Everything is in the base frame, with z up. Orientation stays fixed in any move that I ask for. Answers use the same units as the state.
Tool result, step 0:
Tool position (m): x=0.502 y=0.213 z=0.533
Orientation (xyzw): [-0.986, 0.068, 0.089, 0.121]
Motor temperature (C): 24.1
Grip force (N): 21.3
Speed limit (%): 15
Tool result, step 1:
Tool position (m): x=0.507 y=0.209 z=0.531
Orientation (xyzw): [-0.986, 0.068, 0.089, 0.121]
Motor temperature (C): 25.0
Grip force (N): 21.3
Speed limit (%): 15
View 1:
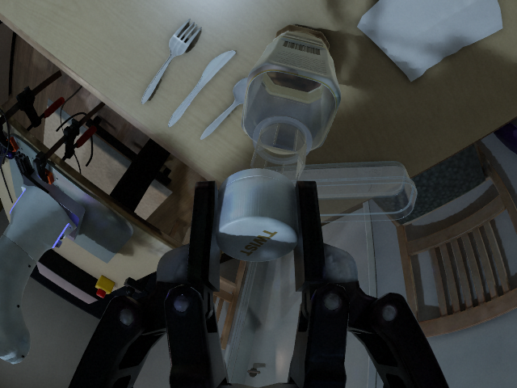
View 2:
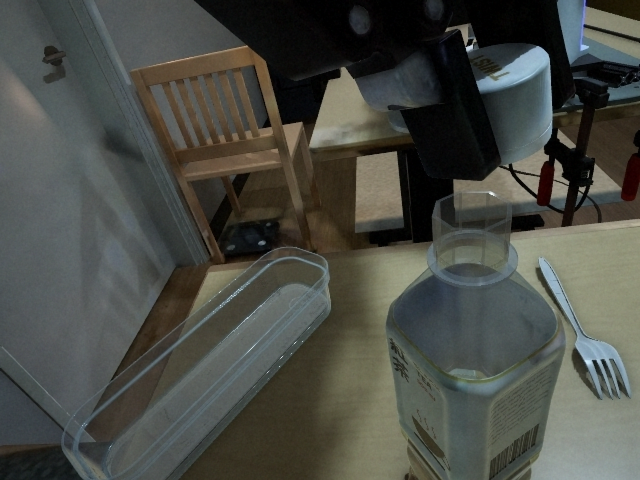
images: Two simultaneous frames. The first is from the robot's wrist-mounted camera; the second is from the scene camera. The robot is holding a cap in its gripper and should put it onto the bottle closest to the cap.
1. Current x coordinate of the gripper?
0.507 m

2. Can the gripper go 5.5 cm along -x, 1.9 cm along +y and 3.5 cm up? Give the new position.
x=0.452 y=0.228 z=0.566
